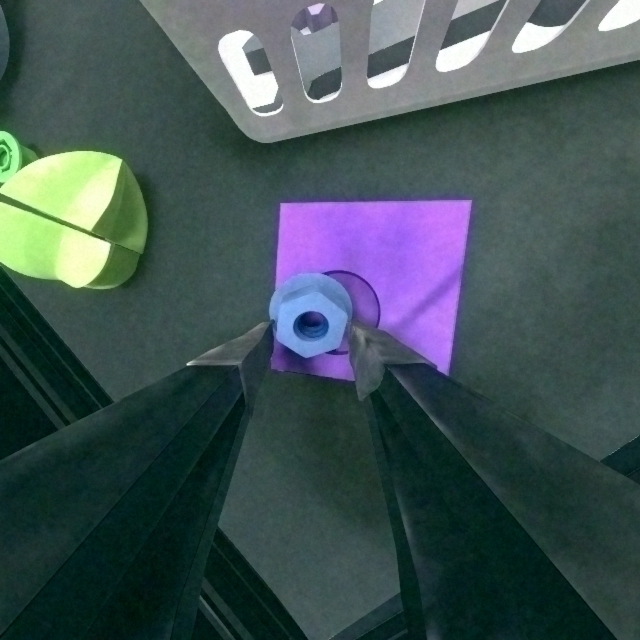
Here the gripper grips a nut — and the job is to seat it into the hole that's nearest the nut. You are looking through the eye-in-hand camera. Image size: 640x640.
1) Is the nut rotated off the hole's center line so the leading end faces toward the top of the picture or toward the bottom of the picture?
up
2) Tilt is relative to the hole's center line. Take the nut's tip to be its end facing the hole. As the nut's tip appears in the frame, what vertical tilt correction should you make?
Tip tilted down
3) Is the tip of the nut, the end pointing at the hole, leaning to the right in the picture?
No
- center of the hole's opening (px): (336, 313)
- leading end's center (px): (311, 313)
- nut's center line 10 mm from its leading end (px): (311, 324)
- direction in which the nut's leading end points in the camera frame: [-0.04, -0.45, 0.89]
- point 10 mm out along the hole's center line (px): (334, 313)
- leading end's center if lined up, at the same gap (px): (334, 313)
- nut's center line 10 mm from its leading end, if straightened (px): (305, 313)
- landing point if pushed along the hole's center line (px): (315, 312)
